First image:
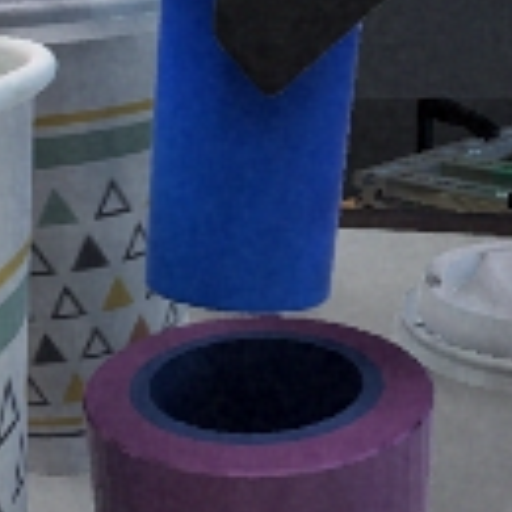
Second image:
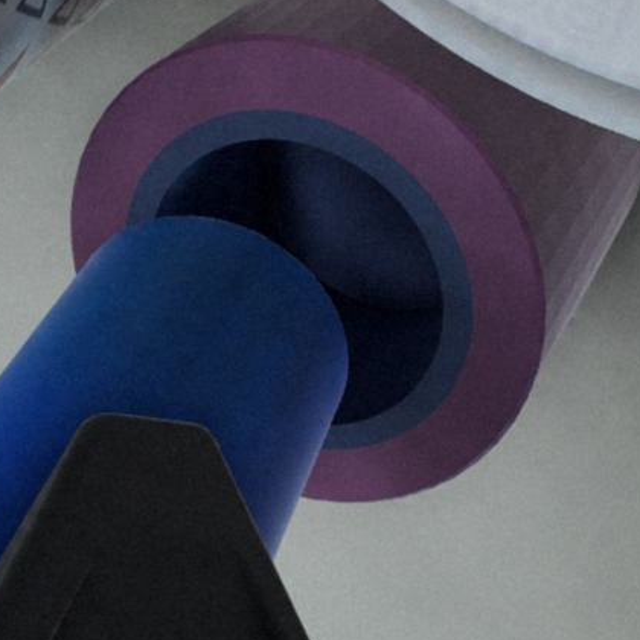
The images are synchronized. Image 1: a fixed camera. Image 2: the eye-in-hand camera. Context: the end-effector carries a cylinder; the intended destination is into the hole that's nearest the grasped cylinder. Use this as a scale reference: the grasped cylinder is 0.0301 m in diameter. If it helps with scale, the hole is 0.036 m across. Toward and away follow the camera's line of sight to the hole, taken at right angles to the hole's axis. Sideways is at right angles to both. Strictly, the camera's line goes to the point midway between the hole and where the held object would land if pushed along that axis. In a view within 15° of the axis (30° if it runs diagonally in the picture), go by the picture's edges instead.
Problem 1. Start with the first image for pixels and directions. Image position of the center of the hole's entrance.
(254, 381)
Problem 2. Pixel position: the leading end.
(236, 287)
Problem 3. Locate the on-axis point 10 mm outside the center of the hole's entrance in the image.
(252, 326)
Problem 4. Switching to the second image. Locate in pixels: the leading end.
(208, 341)
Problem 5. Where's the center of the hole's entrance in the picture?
(290, 288)
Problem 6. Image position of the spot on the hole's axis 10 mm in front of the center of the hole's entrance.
(254, 328)
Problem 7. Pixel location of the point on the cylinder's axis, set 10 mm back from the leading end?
(178, 394)
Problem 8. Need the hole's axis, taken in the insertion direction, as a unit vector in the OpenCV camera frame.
[0.42, -0.47, 0.78]
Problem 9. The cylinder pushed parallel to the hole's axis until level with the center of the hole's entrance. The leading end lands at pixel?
(274, 273)
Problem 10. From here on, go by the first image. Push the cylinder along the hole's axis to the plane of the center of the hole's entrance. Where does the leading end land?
(240, 383)
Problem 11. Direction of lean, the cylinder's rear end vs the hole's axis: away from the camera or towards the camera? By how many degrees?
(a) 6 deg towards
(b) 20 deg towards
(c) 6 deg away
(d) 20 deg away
c
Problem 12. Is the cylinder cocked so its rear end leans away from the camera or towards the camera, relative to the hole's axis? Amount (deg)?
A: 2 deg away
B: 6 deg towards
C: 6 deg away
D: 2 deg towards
C
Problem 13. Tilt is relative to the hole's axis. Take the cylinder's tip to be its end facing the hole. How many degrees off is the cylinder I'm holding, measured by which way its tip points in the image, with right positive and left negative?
-7°
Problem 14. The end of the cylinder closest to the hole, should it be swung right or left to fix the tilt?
It should be swung right.
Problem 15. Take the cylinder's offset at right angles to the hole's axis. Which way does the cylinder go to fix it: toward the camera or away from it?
Away from the camera, 1 mm.
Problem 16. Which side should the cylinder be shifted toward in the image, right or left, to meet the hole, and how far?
Right, 2 mm
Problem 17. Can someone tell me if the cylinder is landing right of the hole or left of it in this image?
It's landing left of it.
